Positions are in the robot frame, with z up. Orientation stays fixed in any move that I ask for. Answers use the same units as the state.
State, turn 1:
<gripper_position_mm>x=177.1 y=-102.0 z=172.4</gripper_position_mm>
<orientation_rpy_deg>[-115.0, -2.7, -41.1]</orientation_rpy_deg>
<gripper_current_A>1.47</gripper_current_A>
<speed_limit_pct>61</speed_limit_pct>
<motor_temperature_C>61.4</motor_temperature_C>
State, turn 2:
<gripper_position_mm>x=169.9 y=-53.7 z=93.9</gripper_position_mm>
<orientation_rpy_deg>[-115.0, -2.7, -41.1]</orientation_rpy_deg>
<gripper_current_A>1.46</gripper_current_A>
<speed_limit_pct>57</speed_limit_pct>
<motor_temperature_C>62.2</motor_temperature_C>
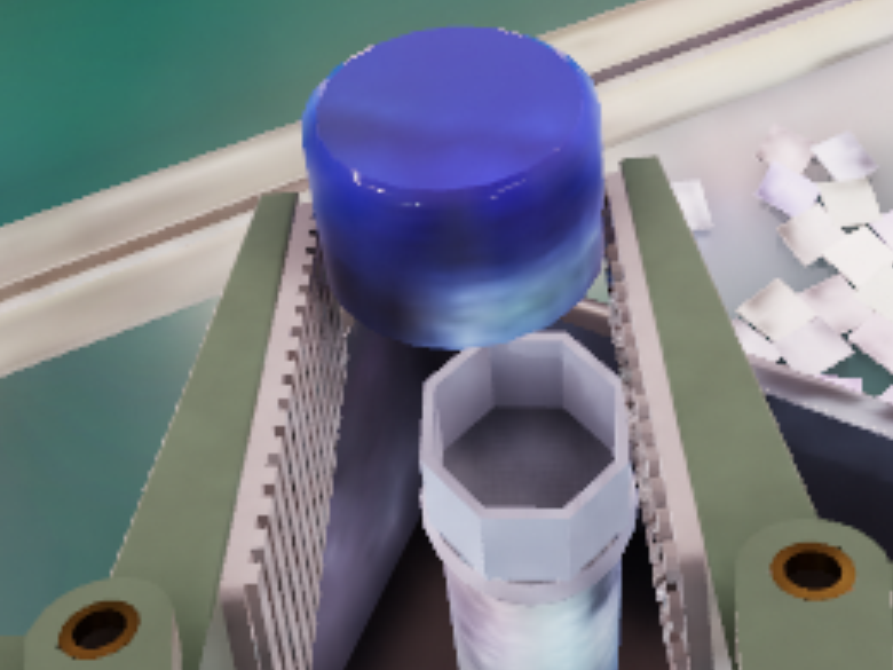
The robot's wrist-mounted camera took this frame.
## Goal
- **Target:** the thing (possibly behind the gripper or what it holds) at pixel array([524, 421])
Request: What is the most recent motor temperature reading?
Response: 62.2 C
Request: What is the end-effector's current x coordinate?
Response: 169.9
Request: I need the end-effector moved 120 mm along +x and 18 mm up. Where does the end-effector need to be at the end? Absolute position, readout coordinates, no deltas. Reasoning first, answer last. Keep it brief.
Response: Now at x=169.9 y=-53.7 z=93.9
Move by x=120.0 y=0.0 z=18.0
x: 169.9 + 120.0 = 289.9
y: -53.7 + 0.0 = -53.7
z: 93.9 + 18.0 = 111.9
Final answer: x=289.9 y=-53.7 z=111.9
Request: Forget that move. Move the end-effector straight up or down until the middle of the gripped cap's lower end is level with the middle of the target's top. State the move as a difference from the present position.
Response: x=0.0 y=0.0 z=-29.4
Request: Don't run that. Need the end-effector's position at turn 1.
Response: x=177.1 y=-102.0 z=172.4
